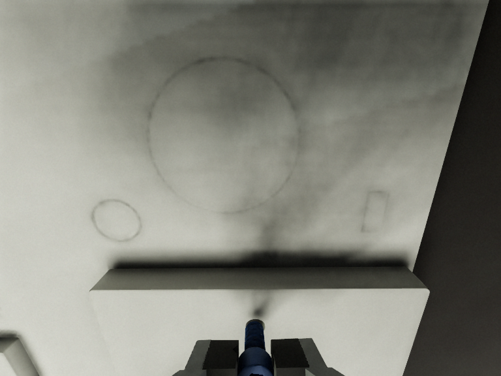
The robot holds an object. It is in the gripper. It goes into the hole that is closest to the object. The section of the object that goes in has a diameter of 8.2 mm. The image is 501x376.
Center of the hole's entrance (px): (255, 326)
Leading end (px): (254, 329)
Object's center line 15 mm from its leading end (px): (254, 354)
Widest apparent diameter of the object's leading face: 19 px
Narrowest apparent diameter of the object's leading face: 18 px
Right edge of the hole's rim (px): (265, 326)
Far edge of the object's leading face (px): (254, 339)
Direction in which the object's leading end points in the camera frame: [0.01, 0.06, 1.00]
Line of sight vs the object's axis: 31 degrees
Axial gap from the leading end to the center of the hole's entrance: 4.5 mm
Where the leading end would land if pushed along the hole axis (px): (254, 320)
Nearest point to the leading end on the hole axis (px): (255, 336)
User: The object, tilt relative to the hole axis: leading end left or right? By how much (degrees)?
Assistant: 0 degrees
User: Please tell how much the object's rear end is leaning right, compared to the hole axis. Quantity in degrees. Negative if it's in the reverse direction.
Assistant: 0
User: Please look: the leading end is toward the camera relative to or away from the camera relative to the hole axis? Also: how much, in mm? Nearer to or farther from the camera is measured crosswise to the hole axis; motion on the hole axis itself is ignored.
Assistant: 4.0 mm toward
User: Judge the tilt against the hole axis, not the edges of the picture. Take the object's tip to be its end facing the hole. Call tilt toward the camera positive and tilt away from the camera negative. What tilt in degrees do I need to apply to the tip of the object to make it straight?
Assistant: +23°
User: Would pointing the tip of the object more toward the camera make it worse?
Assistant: No
